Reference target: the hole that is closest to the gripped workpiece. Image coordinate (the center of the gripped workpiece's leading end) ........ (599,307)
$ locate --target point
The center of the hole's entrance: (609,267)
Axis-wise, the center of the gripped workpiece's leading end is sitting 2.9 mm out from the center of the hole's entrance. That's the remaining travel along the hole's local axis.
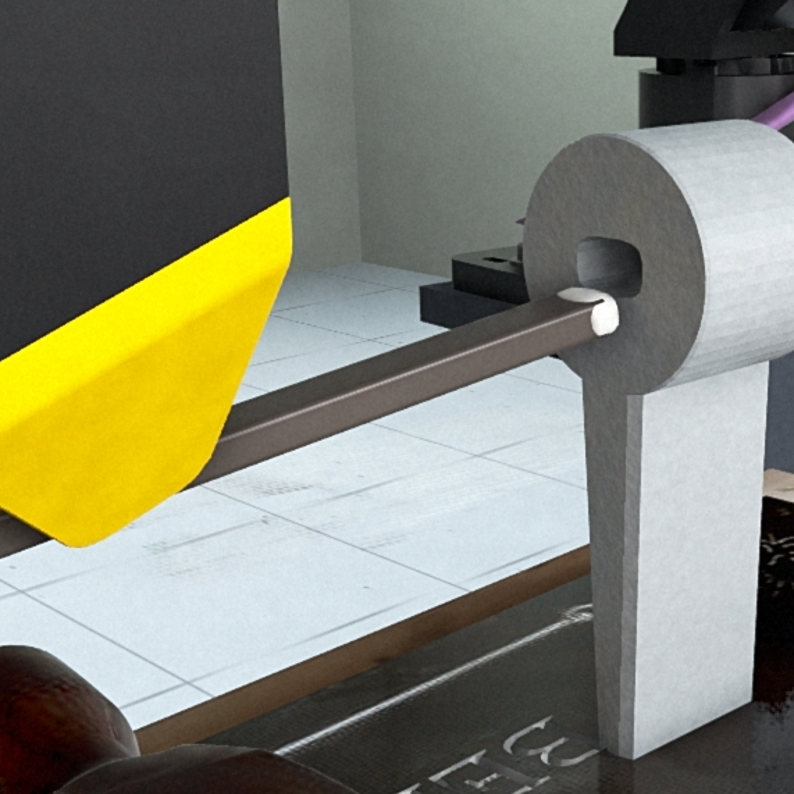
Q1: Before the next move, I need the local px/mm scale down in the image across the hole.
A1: 8.2

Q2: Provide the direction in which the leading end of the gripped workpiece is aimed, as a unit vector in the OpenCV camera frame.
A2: [0.77, -0.31, 0.55]

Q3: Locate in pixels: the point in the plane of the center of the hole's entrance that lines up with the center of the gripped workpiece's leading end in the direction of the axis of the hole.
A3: (617,303)

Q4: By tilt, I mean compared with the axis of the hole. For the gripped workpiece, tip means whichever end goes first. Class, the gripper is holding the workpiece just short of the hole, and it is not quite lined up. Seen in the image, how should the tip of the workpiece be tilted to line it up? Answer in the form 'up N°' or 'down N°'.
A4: down 7°

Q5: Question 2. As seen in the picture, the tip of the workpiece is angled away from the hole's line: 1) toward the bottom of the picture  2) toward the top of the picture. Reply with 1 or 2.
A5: 2

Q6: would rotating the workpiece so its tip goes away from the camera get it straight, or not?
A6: yes
